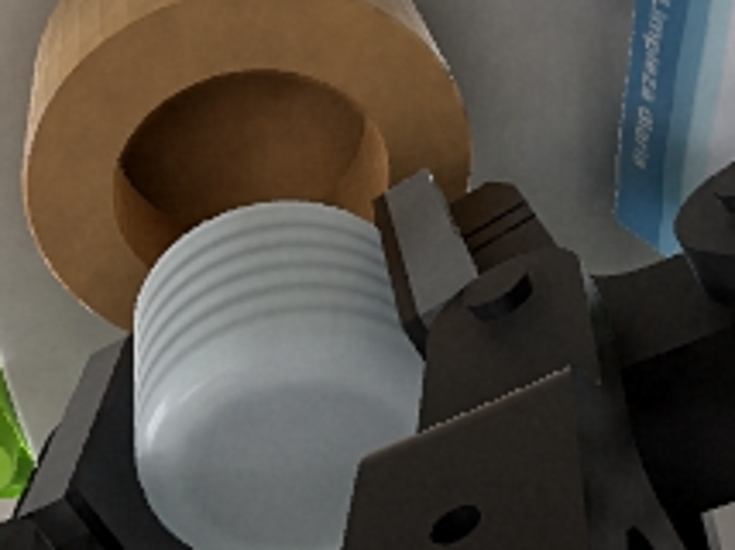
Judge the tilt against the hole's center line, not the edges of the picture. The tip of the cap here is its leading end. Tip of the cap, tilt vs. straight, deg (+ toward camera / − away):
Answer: -6.6°
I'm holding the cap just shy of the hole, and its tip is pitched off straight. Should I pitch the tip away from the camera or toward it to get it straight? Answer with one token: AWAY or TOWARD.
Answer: TOWARD
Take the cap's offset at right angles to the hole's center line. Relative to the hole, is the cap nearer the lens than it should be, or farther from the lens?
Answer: Farther
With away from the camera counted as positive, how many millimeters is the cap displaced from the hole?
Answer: 7.0 mm
